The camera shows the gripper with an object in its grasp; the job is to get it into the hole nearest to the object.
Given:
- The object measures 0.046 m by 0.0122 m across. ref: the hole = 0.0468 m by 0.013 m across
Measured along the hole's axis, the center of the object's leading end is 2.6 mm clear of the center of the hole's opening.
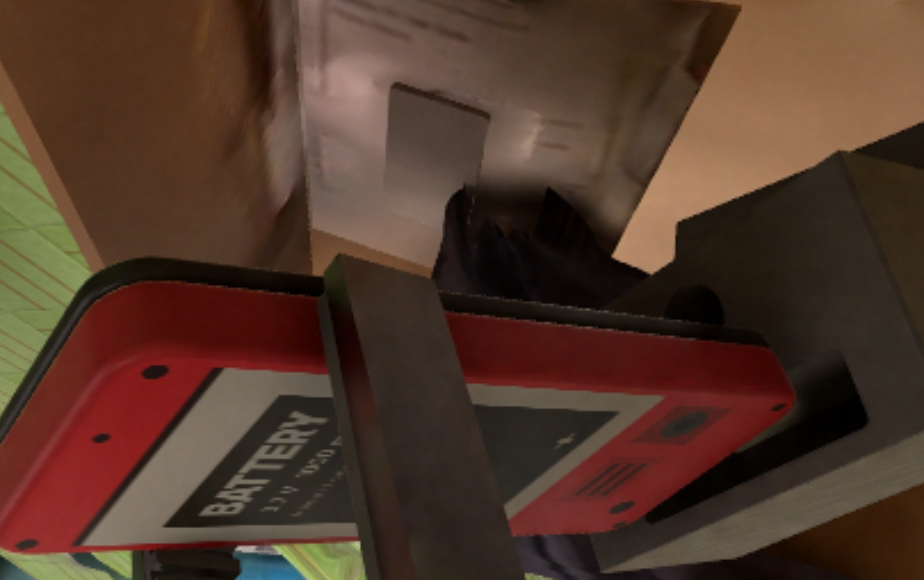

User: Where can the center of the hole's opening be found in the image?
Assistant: [736, 442]
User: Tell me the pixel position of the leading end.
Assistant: [696, 438]
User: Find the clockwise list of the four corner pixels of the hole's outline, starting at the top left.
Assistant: [625, 457], [839, 344], [871, 424], [647, 526]
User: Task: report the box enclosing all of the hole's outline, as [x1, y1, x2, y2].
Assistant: [625, 344, 871, 526]
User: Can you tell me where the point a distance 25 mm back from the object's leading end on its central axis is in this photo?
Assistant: [591, 434]
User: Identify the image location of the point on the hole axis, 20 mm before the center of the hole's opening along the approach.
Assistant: [654, 444]
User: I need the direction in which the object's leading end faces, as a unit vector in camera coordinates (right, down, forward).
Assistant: [0.79, 0.07, 0.61]
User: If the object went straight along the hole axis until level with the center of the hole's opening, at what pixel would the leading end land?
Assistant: [706, 438]
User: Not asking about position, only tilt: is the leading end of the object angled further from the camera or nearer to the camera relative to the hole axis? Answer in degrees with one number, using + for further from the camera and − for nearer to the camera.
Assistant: 0
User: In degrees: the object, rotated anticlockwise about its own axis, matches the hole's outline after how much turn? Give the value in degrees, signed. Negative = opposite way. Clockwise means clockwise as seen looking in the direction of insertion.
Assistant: -8
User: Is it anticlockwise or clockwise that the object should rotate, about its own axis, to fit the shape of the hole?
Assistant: Clockwise
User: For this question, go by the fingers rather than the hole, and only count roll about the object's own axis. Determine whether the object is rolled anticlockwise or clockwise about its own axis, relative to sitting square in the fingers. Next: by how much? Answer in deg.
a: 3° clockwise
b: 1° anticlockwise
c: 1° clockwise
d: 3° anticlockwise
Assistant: a
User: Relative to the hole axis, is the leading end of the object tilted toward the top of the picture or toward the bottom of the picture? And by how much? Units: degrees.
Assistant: Down, 2°
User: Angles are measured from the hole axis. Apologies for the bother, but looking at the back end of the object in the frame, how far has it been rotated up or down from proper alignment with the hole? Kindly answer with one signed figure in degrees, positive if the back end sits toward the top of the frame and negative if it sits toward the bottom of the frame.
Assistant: +2°
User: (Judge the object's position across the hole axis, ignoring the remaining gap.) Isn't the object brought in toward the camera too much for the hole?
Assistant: No
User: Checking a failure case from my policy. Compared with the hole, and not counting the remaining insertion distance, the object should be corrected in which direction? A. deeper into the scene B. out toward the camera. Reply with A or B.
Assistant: B
